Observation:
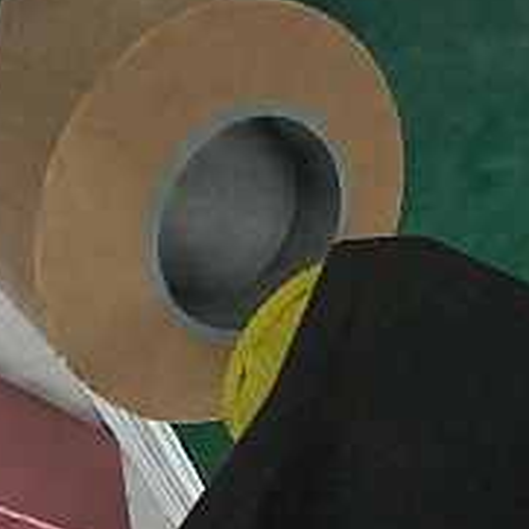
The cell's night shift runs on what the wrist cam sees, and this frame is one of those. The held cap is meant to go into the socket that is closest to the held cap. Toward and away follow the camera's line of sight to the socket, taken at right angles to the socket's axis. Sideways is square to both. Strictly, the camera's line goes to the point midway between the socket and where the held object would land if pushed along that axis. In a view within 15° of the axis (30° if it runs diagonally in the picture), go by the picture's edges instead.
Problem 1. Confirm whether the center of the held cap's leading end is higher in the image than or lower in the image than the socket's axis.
lower

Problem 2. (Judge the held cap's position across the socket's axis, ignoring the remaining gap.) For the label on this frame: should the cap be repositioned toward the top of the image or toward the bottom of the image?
Top

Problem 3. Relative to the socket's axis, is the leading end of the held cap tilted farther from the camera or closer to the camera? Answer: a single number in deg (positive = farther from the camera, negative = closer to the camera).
4

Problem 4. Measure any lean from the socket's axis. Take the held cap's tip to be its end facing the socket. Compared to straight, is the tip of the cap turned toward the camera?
No

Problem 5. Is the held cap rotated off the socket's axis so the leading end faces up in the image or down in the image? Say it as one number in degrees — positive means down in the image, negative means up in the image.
-7

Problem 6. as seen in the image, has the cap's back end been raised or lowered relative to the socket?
it's been lowered.
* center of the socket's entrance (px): (259, 226)
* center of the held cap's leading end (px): (328, 361)
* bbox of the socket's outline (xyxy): [158, 116, 340, 329]
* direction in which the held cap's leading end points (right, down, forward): [-0.56, -0.37, 0.74]
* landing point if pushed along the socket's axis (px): (240, 303)
